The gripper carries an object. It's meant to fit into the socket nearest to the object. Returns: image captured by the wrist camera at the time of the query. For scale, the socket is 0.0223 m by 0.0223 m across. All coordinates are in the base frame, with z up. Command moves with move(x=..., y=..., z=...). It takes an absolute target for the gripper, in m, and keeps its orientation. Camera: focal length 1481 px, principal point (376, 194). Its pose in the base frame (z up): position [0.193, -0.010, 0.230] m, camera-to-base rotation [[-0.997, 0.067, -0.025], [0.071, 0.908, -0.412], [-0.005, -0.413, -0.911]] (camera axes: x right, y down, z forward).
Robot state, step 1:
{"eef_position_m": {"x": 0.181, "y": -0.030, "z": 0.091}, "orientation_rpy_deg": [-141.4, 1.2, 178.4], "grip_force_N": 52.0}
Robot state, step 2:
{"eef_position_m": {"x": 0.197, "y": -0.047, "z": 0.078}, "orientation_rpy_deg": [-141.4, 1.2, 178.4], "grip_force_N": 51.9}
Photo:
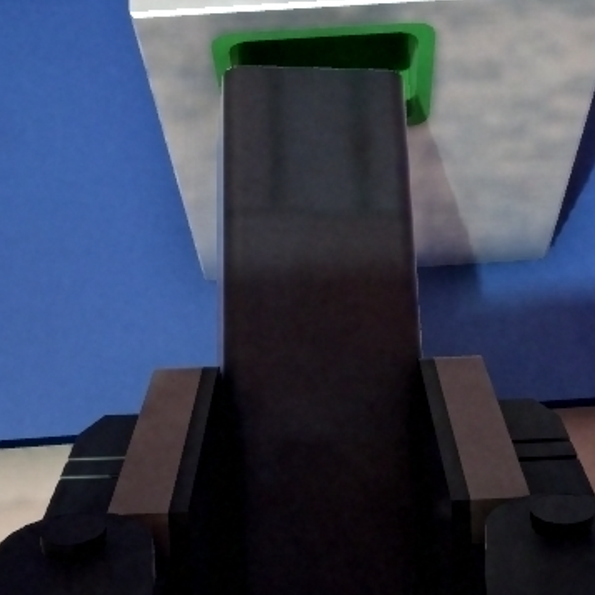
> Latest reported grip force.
51.9 N

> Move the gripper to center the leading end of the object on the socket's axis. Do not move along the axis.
move(x=0.194, y=-0.047, z=0.078)
